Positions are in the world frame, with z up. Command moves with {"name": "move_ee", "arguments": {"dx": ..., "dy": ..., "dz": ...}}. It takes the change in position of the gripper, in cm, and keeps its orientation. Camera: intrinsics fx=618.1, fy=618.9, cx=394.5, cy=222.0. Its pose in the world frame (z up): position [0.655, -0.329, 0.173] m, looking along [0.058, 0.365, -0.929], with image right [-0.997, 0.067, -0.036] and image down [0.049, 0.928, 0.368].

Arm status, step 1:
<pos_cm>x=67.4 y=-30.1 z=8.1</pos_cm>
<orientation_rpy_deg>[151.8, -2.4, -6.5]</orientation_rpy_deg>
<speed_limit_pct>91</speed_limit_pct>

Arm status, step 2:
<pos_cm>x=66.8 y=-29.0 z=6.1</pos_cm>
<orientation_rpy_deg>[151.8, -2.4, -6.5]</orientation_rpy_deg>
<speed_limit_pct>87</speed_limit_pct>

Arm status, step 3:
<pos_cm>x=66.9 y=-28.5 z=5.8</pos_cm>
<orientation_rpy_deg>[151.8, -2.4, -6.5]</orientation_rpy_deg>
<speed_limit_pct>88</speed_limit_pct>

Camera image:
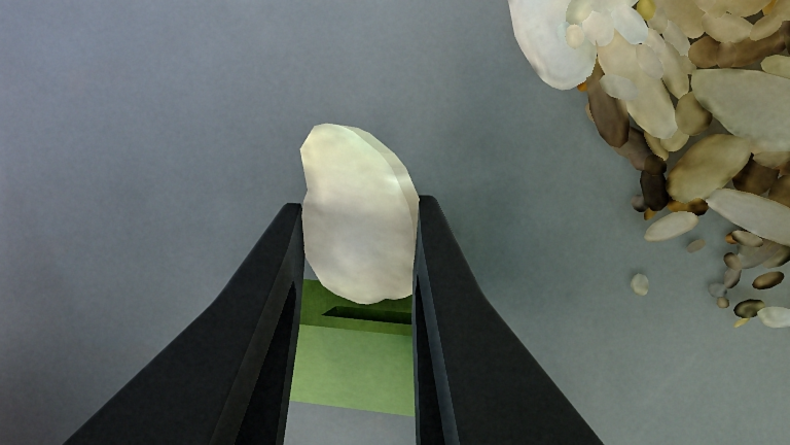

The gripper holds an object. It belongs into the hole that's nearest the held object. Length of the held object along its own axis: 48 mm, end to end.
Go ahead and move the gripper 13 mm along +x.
{"name": "move_ee", "arguments": {"dx": 1.3, "dy": 0.0, "dz": 0.0}}

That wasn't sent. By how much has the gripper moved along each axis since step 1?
x=-0.5 y=1.6 z=-2.3

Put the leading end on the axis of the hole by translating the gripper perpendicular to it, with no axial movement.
{"name": "move_ee", "arguments": {"dx": -0.2, "dy": 0.1, "dz": 0.2}}
